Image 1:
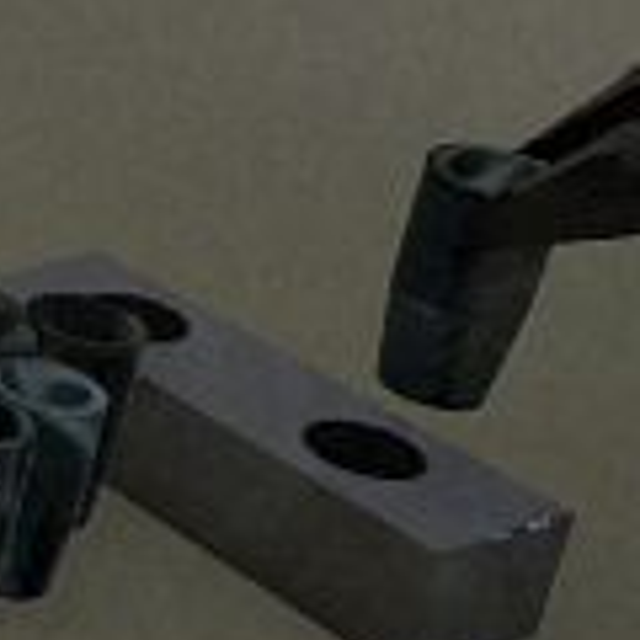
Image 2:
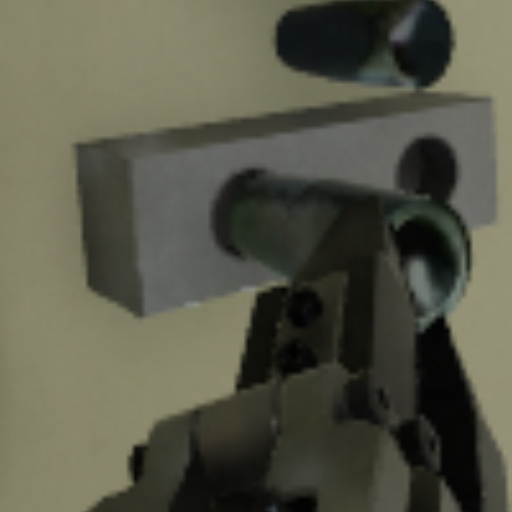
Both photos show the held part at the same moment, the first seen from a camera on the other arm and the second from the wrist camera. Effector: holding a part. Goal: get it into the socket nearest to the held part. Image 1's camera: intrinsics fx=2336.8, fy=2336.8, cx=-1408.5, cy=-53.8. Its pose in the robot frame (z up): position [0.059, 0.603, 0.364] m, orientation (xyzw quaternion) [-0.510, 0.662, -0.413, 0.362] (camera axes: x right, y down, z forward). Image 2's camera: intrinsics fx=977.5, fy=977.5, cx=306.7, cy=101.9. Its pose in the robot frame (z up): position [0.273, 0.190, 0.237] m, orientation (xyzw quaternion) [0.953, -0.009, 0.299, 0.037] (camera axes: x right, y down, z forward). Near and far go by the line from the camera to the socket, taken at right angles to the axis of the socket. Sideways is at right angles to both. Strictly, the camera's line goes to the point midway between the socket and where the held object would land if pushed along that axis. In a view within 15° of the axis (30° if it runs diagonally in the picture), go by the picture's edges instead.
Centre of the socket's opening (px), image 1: (364, 449)
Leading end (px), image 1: (429, 385)
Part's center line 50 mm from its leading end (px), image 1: (495, 180)
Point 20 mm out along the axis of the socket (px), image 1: (386, 373)
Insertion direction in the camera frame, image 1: [0.06, 0.92, 0.40]
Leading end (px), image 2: (265, 217)
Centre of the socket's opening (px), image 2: (252, 214)
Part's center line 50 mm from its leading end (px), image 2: (414, 263)
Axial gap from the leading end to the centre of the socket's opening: 26.4 mm
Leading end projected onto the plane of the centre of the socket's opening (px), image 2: (206, 199)
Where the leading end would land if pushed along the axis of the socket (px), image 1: (399, 487)
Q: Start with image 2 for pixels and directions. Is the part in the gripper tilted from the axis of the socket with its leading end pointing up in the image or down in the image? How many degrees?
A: 0°
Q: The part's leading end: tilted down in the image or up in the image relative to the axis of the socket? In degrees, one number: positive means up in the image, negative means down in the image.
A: 0
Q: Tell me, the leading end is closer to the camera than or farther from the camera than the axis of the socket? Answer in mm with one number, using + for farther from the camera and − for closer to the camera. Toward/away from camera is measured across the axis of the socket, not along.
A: -13.8
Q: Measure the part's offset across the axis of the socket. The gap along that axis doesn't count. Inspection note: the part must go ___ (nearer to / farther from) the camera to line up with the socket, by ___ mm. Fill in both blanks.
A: Farther from, 13.8 mm
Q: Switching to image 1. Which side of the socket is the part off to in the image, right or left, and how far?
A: Right, 7.6 mm
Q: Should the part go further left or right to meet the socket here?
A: left
